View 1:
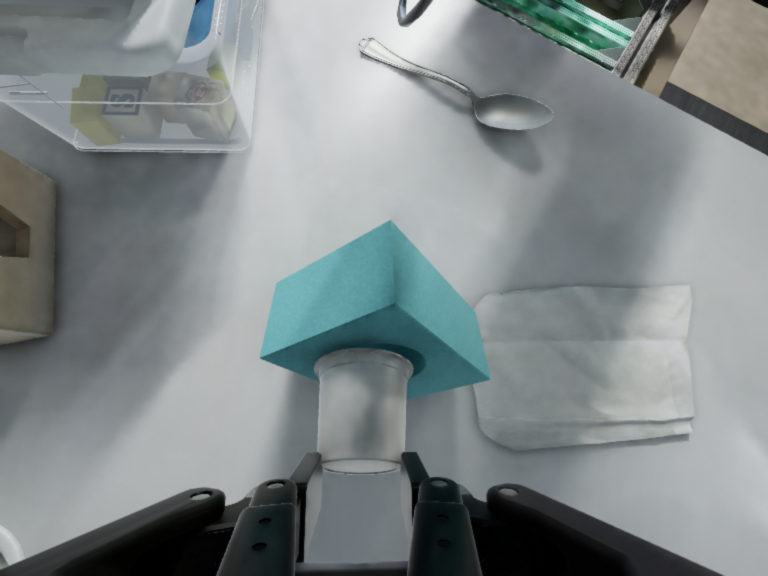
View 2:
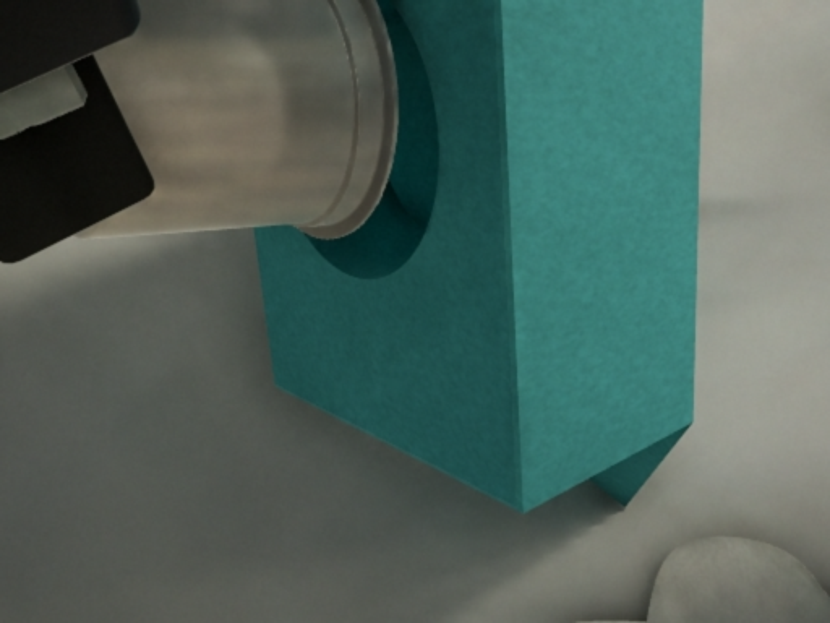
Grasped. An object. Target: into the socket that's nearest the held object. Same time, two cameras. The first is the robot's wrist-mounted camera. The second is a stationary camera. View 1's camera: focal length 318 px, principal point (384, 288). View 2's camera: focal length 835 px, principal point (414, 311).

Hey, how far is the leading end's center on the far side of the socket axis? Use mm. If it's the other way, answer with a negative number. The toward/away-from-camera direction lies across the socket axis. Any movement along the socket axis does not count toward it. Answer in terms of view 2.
+1.9

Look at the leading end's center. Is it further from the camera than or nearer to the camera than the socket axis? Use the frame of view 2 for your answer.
Further

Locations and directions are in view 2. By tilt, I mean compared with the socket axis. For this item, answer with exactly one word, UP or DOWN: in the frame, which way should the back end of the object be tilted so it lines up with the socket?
DOWN

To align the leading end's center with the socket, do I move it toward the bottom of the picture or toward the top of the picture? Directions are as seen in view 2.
Down

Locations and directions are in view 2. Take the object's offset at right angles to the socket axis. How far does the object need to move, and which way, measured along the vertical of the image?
6.8 mm toward the bottom

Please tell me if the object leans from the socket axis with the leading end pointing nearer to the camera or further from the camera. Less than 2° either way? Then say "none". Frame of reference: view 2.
none
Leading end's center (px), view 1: (364, 370)
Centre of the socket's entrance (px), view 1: (375, 366)
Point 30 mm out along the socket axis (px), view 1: (375, 426)
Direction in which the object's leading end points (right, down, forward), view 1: [-0.01, -0.78, 0.62]
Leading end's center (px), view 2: (311, 96)
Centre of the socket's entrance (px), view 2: (341, 132)
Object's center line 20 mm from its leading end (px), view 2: (206, 103)
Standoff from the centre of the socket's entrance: 4.1 mm
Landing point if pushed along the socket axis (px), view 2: (330, 94)
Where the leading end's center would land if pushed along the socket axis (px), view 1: (364, 363)

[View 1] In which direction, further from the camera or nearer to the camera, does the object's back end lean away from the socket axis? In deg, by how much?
2° nearer

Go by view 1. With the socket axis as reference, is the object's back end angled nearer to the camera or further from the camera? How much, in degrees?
2° nearer
